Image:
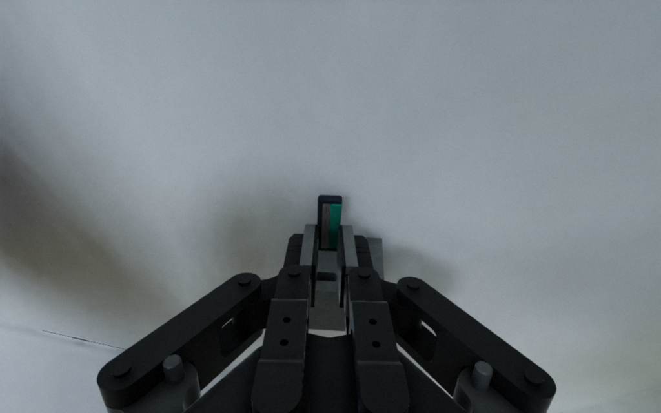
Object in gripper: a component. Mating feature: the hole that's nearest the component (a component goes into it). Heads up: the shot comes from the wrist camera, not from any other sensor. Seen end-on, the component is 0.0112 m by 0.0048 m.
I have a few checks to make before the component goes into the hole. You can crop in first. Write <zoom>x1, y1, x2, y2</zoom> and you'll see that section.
<zoom>250, 180, 380, 310</zoom>
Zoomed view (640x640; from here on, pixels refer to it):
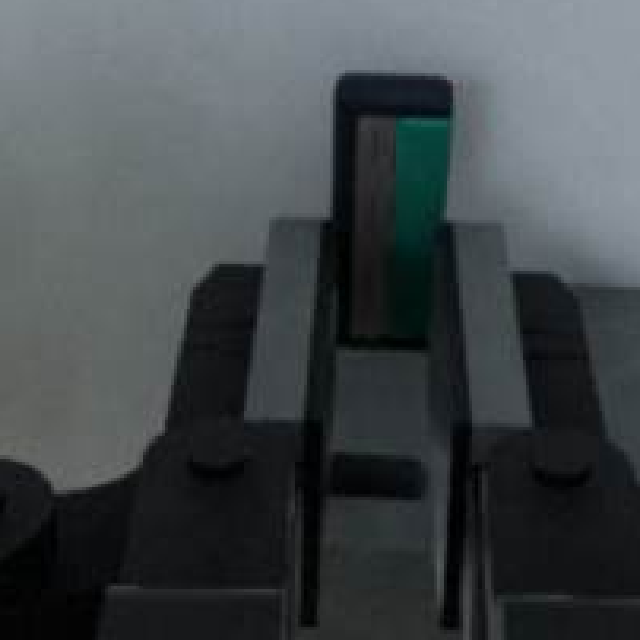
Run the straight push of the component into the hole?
No. Move the component 4.1 mm toward the camera. Then guide it straight in.
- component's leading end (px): [380, 334]
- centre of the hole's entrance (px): [373, 476]
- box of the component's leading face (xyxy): [328, 314, 432, 354]
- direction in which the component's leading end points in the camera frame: [-0.04, 0.67, 0.74]
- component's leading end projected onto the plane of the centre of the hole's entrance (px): [377, 445]
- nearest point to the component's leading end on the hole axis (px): [376, 365]
